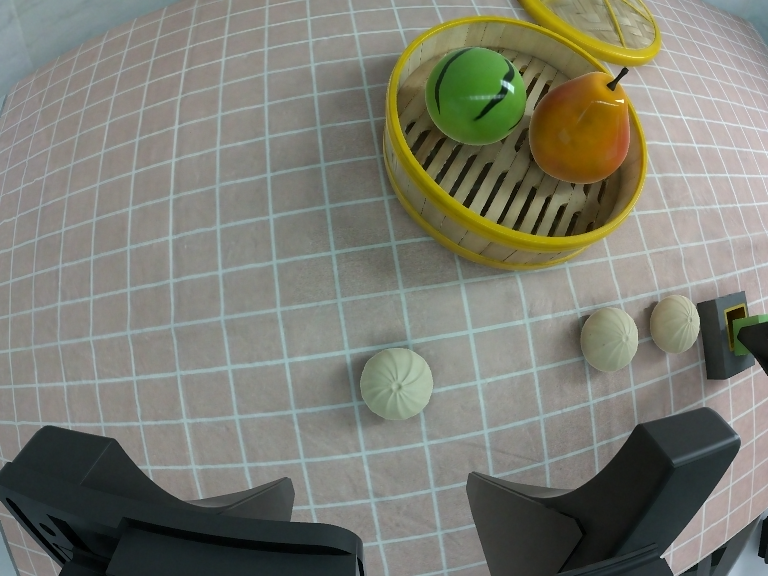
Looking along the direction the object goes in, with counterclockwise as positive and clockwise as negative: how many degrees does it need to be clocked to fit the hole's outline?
8°
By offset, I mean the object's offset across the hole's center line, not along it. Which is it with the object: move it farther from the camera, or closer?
Move it closer to the camera, 3 mm.
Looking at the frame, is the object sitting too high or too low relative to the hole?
Too low
